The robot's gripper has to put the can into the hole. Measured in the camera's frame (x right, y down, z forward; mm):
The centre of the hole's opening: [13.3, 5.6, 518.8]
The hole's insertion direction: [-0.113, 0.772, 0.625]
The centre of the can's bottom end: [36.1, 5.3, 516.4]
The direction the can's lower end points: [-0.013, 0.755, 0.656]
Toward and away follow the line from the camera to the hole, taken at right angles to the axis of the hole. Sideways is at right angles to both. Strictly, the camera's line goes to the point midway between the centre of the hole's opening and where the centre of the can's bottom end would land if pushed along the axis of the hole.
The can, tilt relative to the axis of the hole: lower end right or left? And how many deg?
right, 5 degrees
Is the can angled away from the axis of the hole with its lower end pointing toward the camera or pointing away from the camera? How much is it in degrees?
away, 3 degrees
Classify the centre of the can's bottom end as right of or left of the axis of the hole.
right
